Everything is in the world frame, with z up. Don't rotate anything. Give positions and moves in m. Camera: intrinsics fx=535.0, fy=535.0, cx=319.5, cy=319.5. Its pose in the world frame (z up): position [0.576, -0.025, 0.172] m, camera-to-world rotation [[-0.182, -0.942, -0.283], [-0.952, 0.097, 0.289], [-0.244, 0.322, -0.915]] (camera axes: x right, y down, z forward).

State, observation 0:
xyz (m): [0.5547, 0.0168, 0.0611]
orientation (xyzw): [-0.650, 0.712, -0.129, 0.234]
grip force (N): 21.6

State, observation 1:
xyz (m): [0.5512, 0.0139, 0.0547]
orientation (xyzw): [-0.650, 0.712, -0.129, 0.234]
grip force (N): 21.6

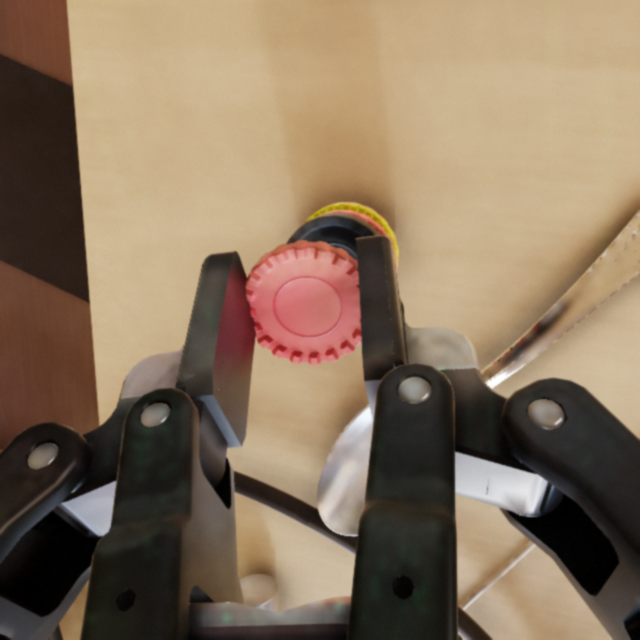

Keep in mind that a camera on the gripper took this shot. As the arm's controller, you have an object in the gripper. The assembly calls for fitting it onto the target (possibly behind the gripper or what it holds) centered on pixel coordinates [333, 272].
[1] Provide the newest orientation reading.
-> [-0.650, 0.712, -0.129, 0.234]
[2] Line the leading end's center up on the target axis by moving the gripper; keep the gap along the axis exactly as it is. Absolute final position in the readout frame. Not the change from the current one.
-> [0.5525, 0.0126, 0.0547]
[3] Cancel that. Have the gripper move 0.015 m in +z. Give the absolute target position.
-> [0.5512, 0.0139, 0.0697]
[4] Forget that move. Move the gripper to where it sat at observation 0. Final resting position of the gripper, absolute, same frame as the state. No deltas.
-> [0.5547, 0.0168, 0.0611]
